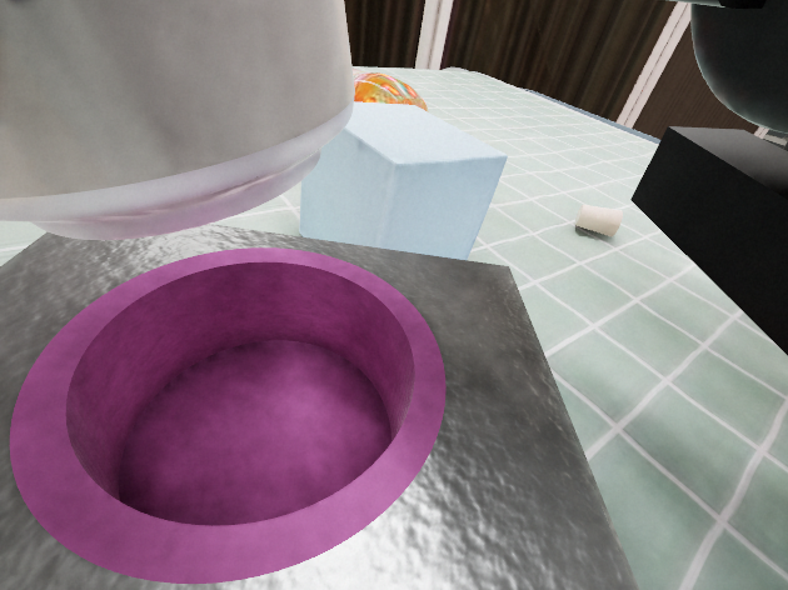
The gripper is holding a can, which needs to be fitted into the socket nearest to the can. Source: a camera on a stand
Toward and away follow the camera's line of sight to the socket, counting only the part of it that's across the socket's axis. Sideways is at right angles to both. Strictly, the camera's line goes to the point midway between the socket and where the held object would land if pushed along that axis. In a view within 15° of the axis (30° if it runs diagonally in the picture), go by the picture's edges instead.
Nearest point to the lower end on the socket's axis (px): (253, 218)
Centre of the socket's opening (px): (263, 353)

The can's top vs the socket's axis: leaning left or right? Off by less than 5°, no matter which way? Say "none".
Left

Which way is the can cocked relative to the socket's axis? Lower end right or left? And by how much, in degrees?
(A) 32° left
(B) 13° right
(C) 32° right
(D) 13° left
B
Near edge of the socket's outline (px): (292, 512)

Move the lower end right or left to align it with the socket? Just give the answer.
Right
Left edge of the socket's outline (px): (68, 387)

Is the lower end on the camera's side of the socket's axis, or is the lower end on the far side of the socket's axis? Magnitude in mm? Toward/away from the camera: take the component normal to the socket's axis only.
Far side, 19 mm

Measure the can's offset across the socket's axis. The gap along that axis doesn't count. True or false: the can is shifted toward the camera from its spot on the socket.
False
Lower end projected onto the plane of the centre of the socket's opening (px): (213, 302)
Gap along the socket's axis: 34 mm
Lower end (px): (189, 168)
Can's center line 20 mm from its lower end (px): (135, 42)
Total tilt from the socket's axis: 14°
